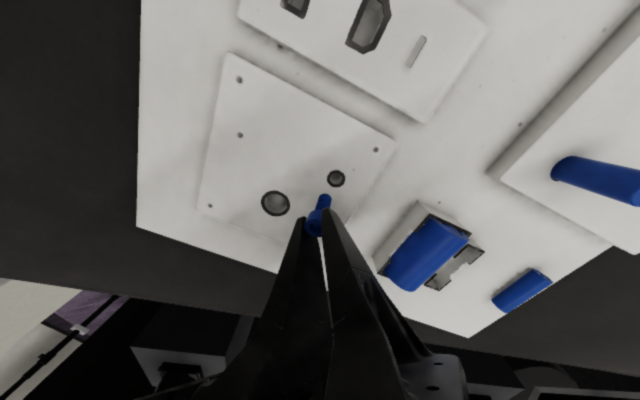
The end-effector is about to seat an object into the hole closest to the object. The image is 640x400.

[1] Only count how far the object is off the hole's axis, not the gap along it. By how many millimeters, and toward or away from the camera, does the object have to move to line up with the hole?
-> 6 mm toward the camera.
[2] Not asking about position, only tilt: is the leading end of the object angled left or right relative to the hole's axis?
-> right
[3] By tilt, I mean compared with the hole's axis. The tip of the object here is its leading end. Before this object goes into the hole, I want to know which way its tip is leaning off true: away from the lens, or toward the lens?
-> Toward the lens
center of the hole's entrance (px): [336, 179]
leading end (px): [325, 198]
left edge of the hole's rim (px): [329, 179]
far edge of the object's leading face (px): [325, 203]
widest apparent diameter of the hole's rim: 13 px
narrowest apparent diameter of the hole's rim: 12 px
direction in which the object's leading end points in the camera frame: [0.18, -0.55, 0.82]
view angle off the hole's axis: 21°
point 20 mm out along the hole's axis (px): [337, 190]
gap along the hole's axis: 16 mm
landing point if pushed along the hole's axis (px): [325, 188]
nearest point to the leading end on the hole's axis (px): [337, 188]
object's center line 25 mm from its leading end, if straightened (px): [325, 220]
